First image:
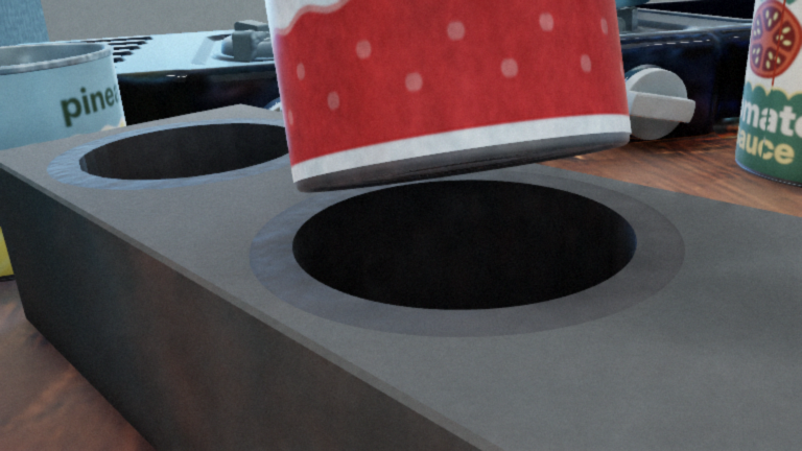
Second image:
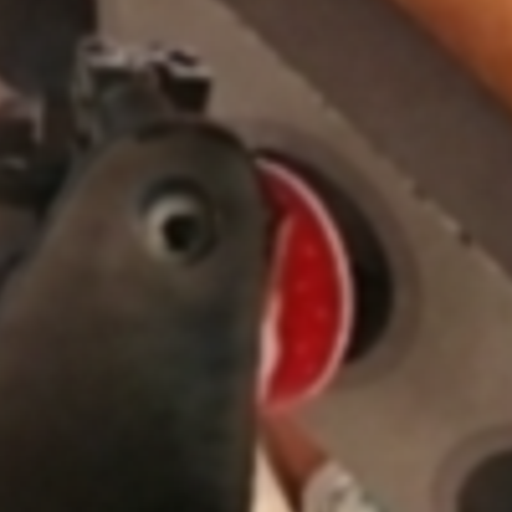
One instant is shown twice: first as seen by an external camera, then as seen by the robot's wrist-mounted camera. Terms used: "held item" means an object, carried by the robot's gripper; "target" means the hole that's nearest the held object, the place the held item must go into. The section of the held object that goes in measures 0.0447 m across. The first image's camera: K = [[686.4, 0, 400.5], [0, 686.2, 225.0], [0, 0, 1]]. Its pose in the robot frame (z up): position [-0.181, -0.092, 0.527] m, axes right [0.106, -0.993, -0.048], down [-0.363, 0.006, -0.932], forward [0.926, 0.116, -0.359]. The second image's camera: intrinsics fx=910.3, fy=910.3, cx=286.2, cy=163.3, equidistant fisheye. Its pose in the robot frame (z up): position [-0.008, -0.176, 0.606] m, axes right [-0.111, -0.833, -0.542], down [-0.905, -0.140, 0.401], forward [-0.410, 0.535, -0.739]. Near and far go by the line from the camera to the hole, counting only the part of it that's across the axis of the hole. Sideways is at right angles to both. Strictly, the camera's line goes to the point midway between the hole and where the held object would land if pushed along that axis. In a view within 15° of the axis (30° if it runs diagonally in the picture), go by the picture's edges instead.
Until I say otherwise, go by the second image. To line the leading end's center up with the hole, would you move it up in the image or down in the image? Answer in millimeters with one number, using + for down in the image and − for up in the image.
0
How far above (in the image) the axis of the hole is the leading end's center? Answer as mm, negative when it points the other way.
0
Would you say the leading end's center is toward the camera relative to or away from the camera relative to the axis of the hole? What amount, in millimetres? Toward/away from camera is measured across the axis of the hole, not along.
0 mm
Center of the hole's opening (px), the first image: [460, 230]
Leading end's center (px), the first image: [460, 170]
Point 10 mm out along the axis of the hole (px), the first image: [459, 159]
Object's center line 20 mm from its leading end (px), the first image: [439, 20]
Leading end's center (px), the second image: [254, 283]
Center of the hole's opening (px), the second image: [280, 262]
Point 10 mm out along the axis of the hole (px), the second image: [249, 289]
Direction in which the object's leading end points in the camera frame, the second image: [0.65, -0.07, 0.75]
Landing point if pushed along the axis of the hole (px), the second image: [280, 260]
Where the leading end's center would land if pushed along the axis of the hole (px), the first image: [461, 228]
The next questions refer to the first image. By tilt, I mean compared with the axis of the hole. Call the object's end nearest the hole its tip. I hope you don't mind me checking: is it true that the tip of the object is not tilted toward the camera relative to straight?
No
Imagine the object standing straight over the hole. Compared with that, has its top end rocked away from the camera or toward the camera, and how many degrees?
Away from the camera, 19 degrees.
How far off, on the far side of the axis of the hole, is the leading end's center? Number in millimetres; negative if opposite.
1
